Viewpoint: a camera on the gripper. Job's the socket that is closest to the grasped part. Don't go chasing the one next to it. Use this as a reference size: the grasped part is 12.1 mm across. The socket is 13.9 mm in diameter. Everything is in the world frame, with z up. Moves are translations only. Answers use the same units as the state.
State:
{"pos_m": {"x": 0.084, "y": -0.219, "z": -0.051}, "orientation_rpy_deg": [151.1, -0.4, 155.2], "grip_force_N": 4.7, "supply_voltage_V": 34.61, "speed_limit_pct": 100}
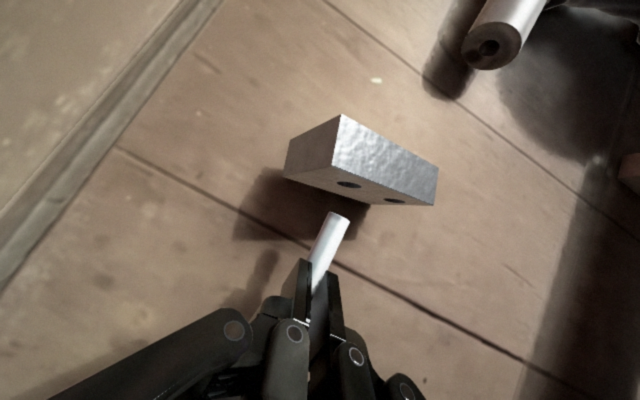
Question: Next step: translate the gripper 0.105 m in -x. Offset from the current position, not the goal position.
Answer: {"x": -0.105, "y": 0.000, "z": 0.000}
